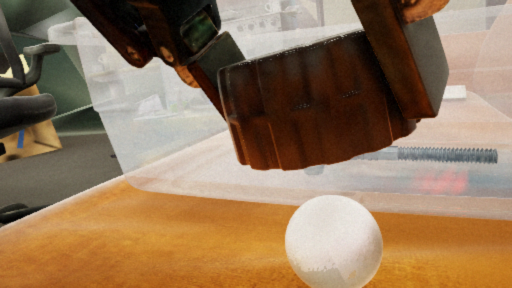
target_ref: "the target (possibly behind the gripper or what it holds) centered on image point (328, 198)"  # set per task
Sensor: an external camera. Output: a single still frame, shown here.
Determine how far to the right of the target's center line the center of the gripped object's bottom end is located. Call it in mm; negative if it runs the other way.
0.4
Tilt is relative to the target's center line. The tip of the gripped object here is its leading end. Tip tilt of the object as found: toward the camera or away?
As found, the tip is tilted 4° away from the camera.
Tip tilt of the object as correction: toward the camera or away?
As correction, the tip should be tilted 4° toward the camera.
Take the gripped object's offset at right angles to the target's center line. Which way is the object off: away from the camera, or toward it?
toward
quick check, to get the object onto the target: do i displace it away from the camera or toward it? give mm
away from the camera, 7.2 mm
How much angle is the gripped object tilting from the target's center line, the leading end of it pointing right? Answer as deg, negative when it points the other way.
7
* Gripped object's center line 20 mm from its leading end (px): (310, 79)
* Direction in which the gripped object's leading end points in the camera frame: [0.26, 0.94, 0.24]
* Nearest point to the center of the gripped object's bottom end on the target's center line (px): (322, 133)
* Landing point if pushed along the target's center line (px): (330, 206)
